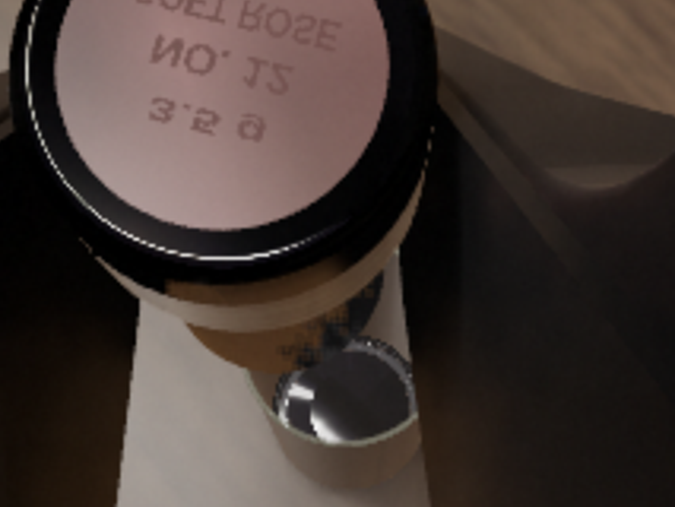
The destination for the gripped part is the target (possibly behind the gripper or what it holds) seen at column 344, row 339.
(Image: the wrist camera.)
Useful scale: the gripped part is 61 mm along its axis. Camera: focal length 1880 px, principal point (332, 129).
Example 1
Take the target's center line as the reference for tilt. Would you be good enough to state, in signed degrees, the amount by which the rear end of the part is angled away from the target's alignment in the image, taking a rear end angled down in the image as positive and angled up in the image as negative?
+3°
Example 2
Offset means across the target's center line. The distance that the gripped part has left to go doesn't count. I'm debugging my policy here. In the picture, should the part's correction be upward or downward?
Downward
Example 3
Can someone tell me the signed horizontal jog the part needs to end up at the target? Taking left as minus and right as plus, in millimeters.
+4.7 mm
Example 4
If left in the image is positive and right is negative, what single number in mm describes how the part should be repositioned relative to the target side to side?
-4.7 mm
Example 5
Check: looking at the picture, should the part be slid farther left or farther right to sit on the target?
Farther right
